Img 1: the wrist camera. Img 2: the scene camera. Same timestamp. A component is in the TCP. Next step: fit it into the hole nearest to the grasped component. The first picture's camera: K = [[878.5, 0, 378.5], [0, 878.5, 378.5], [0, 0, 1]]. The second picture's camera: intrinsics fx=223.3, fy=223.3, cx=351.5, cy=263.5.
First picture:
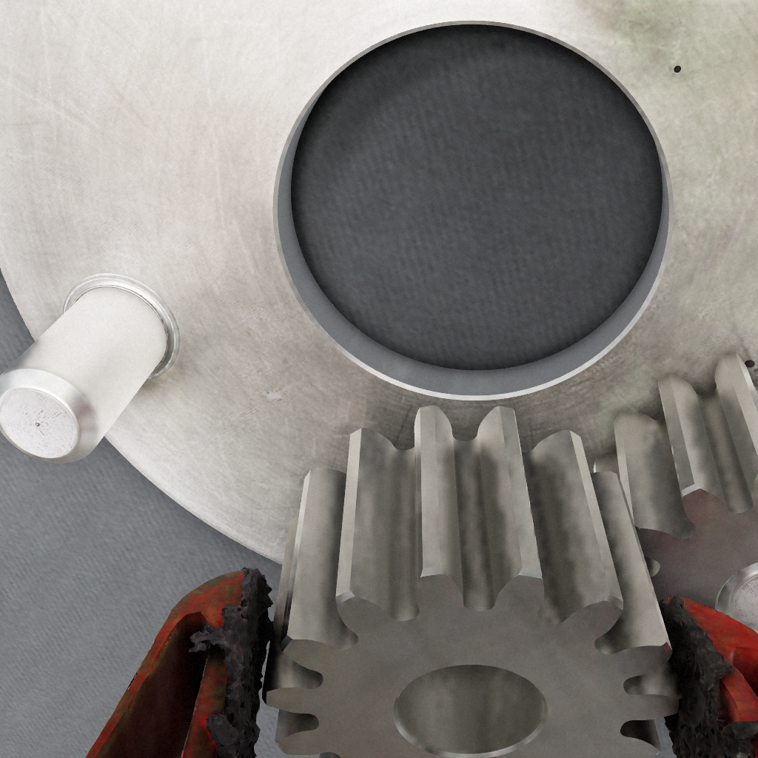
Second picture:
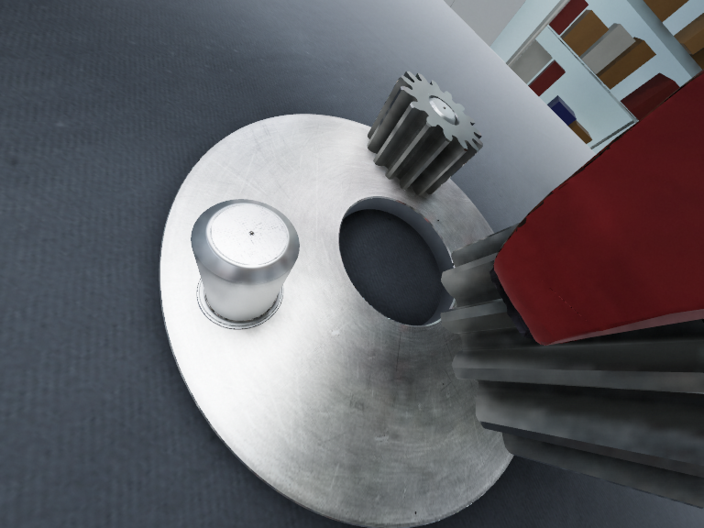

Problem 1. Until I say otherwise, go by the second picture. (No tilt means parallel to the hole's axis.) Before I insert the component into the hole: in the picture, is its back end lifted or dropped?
Dropped

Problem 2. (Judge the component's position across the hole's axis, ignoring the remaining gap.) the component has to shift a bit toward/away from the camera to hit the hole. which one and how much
away, 9.7 mm

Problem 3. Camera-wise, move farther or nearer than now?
Farther

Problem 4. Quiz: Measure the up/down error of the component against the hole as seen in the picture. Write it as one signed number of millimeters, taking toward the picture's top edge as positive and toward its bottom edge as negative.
-30.1 mm

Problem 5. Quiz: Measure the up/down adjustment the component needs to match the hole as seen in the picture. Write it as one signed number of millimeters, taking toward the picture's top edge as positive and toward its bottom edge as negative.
+30.1 mm

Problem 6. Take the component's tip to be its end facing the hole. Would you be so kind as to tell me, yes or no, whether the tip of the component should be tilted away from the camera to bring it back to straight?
Yes

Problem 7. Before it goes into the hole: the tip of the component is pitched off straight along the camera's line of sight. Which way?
Toward the lens
